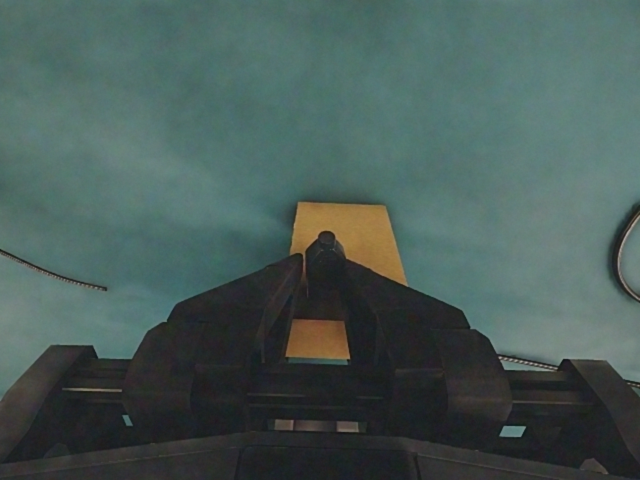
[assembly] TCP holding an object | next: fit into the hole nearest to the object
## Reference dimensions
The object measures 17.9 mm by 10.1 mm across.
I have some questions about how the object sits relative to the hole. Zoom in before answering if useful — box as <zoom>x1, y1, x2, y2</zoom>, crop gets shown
<zoom>230, 200, 370, 340</zoom>
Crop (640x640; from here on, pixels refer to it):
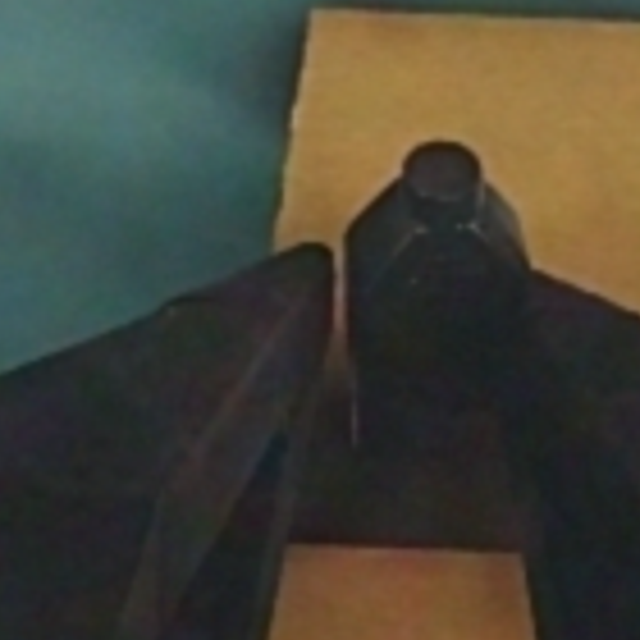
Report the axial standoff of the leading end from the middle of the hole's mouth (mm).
3.6 mm
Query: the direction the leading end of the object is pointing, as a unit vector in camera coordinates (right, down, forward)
[-0.02, 0.66, 0.75]
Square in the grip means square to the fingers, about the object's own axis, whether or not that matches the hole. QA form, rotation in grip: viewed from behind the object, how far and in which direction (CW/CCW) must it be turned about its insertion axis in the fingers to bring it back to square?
10° CW
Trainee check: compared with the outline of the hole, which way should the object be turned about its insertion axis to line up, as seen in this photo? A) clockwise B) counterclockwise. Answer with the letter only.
A
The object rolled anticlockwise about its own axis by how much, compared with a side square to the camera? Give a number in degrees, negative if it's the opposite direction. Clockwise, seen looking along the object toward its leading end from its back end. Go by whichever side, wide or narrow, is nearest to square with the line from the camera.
12
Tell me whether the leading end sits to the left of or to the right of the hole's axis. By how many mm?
left, 3.2 mm
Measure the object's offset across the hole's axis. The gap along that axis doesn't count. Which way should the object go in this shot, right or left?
It should go right.
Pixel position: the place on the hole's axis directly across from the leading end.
(459, 385)
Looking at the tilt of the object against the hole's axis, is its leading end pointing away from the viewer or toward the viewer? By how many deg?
away, 13°
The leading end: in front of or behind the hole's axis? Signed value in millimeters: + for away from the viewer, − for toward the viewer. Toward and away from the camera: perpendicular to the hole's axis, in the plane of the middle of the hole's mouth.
0.2
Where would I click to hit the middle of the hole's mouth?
(457, 410)
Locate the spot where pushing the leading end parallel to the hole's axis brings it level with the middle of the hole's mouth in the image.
(429, 406)
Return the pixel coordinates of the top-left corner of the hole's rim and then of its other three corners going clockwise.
(356, 358), (558, 367), (566, 465), (348, 456)
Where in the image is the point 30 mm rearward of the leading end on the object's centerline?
(440, 205)
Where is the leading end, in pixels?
(430, 382)
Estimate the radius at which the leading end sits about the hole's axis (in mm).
3.2 mm
